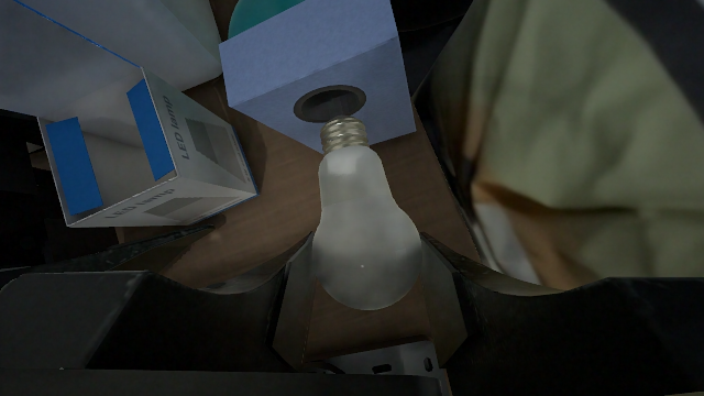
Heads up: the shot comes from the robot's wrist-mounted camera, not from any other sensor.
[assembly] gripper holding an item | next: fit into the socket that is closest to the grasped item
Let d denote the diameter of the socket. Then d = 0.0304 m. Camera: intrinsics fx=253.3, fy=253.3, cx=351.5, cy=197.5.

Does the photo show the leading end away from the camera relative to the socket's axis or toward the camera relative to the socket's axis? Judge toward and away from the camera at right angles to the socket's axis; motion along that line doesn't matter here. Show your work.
Leading end at (339, 118), socket at (330, 106)
Gap along the axis ≈ 1.9 mm
Pushed straight in, it lands at (339, 115)
Its miss has a component of 10.6 px away from the camera
Scale that way ≈ 0.84 px/mm
Offset = 10.6 / 0.84 = 12.6 mm
So: Away
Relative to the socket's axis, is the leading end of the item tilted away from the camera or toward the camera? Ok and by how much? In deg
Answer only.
Away, 1°
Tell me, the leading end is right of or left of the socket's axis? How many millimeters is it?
Right, 3.7 mm
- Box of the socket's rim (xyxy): [300, 89, 359, 119]
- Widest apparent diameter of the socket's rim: 60 px
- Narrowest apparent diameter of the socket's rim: 29 px
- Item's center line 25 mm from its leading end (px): (348, 160)
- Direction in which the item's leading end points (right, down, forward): [-0.19, -0.97, 0.13]
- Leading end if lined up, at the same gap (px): (331, 109)
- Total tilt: 1°
